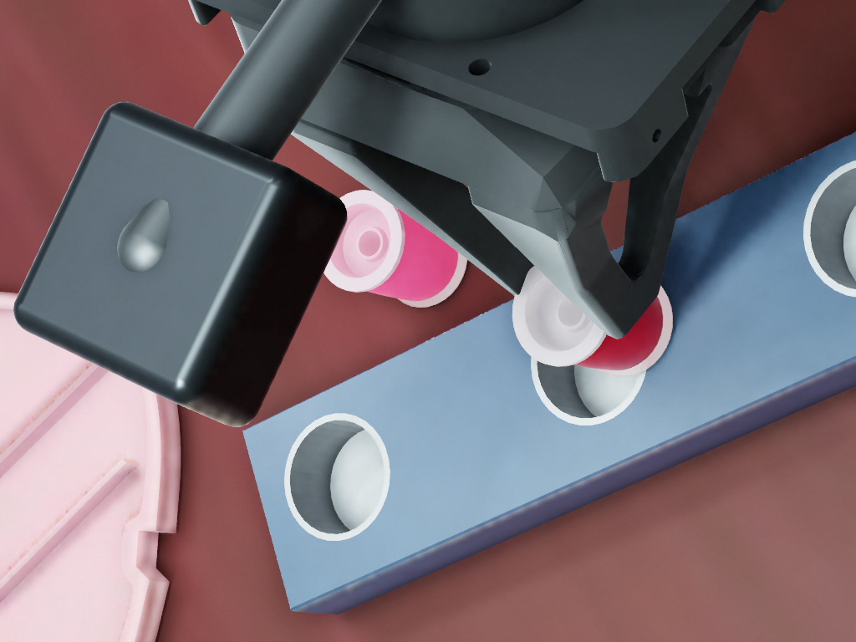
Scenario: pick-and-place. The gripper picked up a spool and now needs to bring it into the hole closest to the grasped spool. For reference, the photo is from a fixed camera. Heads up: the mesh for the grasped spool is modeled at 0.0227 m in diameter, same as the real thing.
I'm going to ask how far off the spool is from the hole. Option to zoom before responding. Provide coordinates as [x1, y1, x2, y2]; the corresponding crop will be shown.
[520, 150, 800, 430]
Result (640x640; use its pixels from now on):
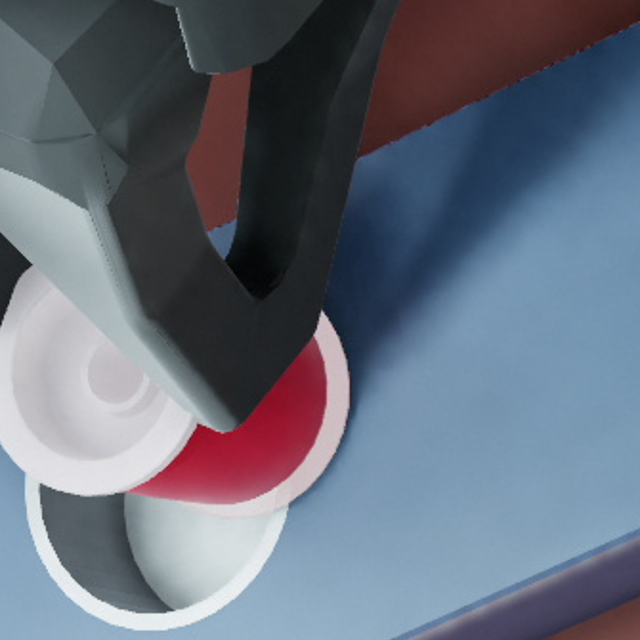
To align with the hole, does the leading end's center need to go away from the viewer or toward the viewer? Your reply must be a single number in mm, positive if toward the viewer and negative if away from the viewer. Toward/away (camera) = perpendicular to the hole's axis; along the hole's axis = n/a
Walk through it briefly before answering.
Leading end at x=242, y=396, hole at x=157, y=477
Gap along the axis ≈ 1.4 mm
Pushed straight in, it lands at x=250, y=398
Its miss has a component of 71.2 px toward the viewer
Scale that way ≈ 9.4 px/mm
Offset = 71.2 / 9.4 = 7.6 mm
Final answer: -7.6
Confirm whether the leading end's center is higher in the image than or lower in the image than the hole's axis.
higher
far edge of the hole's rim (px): x=43, y=448
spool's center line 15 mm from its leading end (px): x=161, y=380
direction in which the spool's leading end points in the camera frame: [0.54, 0.09, 0.84]
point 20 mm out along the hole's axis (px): x=47, y=451
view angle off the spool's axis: 29°
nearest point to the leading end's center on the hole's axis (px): x=149, y=475
